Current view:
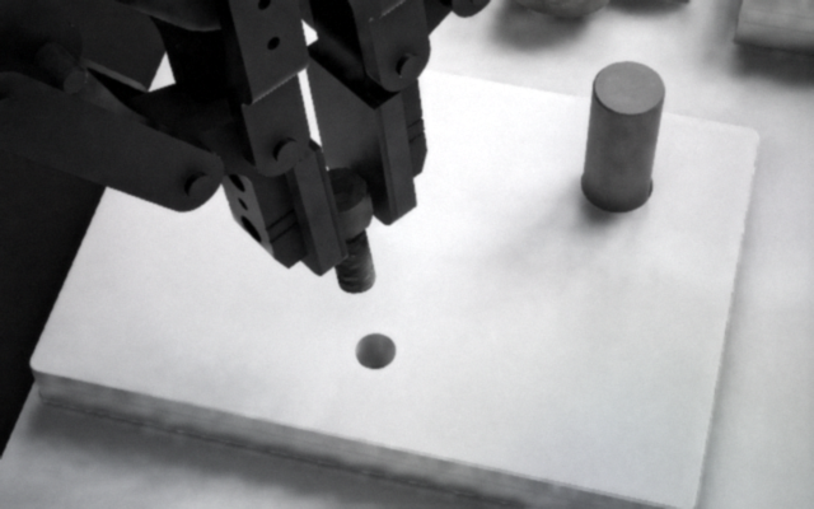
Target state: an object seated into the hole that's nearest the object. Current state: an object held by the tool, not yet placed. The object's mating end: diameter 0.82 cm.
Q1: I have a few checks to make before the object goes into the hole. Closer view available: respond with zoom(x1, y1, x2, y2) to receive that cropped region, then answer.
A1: zoom(250, 120, 520, 390)
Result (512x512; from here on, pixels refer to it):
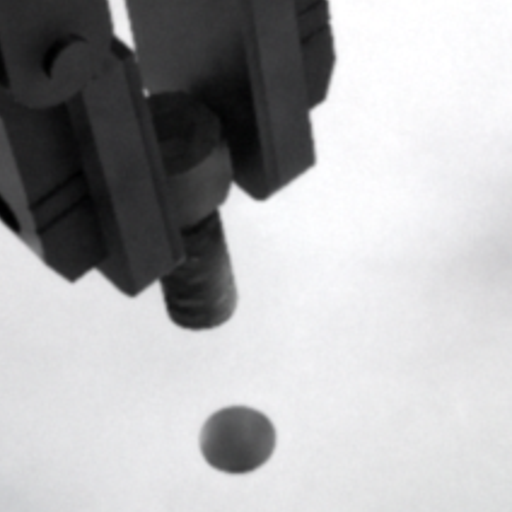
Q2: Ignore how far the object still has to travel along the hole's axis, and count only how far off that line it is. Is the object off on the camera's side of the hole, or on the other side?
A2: the other side
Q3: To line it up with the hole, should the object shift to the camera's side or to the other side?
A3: the camera's side
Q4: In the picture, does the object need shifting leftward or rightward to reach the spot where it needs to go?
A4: It needs shifting rightward.
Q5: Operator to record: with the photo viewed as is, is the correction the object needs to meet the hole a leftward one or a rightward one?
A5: Rightward
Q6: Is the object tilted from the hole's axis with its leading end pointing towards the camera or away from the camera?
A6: Towards
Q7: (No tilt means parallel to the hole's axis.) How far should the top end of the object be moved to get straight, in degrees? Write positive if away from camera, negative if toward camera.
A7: -8°
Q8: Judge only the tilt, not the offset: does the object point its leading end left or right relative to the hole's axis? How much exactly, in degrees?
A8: 5° right
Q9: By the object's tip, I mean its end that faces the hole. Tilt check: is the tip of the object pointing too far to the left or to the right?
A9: right
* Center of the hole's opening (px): (236, 439)
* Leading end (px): (203, 305)
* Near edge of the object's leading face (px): (205, 333)
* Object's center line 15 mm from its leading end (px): (182, 216)
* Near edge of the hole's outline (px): (239, 472)
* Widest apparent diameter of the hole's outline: 77 px
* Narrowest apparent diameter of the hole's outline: 66 px
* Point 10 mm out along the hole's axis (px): (233, 394)
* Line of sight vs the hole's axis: 31°
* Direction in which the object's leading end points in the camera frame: [0.13, 0.65, 0.75]
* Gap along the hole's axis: 23.4 mm
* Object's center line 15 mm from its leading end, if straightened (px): (196, 229)
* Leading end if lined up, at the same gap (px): (228, 332)
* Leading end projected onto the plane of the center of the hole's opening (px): (213, 412)
